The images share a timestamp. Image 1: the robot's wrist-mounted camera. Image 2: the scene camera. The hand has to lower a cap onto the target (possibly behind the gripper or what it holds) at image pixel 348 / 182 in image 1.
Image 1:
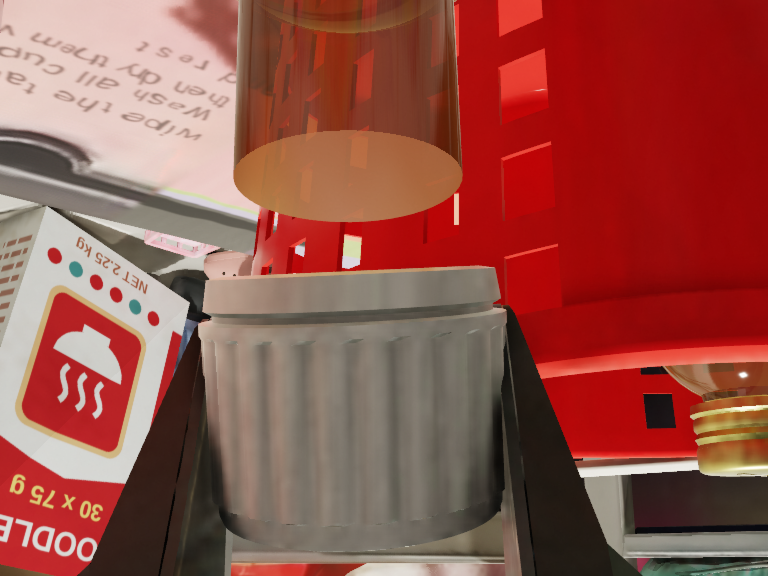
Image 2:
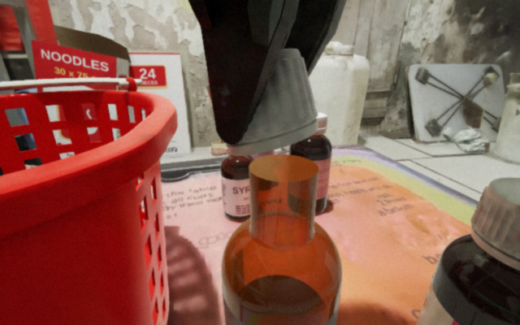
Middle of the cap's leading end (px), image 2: (273, 141)
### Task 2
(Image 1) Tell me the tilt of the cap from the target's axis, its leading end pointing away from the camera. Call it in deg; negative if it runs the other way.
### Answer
-17
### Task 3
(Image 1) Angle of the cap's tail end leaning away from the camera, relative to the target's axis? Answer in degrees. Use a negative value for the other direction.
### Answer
17
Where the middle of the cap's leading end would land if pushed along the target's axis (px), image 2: (273, 164)
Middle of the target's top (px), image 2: (283, 166)
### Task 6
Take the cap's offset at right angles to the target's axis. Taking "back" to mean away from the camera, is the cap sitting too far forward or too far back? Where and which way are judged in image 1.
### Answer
too far back
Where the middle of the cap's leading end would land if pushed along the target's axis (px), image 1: (350, 196)
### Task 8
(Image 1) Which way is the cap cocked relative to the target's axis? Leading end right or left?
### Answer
Left
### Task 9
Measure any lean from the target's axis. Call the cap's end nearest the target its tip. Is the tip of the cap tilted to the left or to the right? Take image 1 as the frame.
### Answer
The tip is tilted to the left.
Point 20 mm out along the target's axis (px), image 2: (285, 108)
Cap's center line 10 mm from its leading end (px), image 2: (265, 112)
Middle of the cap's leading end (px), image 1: (351, 271)
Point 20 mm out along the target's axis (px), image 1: (350, 369)
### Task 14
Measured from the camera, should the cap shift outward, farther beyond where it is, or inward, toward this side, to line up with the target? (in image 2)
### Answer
Inward
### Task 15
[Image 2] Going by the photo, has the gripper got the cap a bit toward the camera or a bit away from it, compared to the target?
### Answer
A bit away from the camera, 1.7 mm.
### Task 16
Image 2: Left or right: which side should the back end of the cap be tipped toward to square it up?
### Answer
Right
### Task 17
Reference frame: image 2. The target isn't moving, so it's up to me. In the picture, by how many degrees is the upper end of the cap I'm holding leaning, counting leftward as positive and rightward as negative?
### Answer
16°
